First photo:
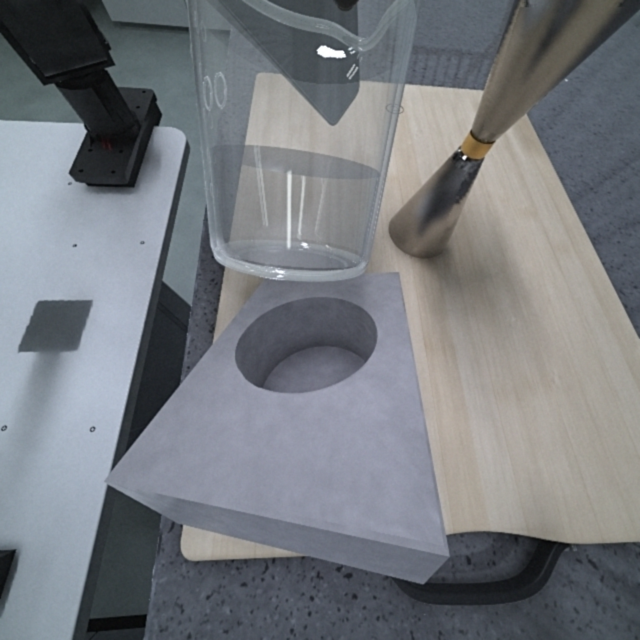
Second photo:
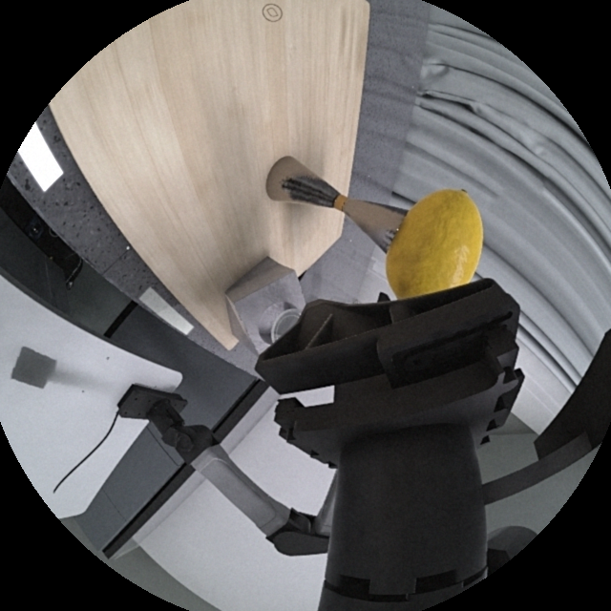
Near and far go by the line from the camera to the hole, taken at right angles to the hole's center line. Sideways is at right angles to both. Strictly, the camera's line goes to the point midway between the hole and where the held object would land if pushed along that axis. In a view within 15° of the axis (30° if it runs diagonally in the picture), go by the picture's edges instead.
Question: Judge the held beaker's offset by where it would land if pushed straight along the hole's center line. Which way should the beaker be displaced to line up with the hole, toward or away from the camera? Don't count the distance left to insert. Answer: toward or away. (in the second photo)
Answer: away

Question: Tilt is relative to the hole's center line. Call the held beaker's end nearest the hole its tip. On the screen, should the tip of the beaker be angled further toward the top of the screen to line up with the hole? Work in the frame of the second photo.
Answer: Yes

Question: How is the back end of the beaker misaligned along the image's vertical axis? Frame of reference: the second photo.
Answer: Tilted up

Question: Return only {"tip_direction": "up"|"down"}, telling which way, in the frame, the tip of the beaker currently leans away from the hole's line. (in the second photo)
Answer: {"tip_direction": "down"}

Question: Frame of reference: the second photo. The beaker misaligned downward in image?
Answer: No

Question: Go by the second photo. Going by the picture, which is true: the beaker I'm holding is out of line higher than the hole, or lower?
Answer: higher
